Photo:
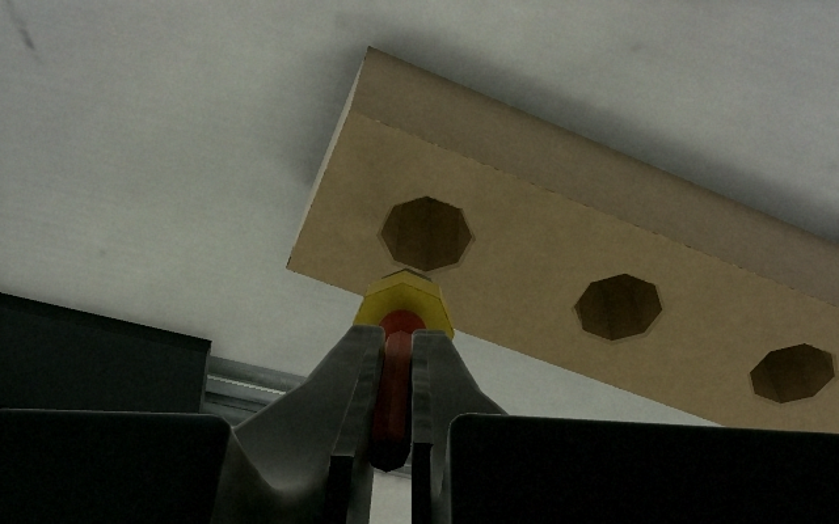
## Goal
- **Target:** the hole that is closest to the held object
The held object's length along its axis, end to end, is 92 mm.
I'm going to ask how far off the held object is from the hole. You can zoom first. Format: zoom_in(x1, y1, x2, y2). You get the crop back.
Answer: zoom_in(160, 64, 620, 524)
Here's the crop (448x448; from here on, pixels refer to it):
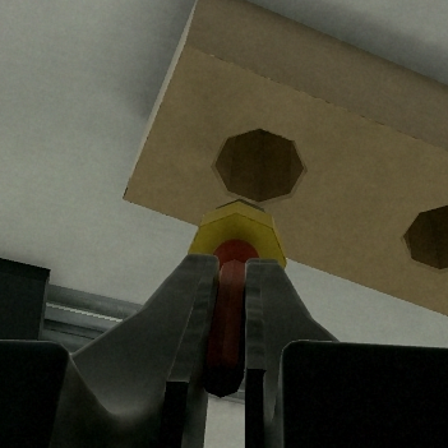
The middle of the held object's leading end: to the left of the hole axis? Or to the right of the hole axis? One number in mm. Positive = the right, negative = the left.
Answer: -3.6
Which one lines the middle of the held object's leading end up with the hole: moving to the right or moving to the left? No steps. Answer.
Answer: Right
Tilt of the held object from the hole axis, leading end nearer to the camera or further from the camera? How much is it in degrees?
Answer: Further, 26°
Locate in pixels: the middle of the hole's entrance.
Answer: [259, 168]
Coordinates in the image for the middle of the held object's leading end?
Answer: [239, 231]
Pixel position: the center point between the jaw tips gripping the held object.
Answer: [232, 248]
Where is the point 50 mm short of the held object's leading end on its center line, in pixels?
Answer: [232, 290]
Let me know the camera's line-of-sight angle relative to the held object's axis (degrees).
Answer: 14°
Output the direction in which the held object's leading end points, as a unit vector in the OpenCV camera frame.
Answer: [0.01, -0.19, 0.98]
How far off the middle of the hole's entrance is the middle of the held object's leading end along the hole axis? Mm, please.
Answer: 29.1 mm
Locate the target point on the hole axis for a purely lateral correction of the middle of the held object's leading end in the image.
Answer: [253, 232]
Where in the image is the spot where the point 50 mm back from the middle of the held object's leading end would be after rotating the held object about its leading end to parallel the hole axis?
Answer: [222, 383]
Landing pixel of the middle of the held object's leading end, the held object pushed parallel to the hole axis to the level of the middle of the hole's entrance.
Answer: [246, 167]
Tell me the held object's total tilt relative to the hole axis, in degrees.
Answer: 26°
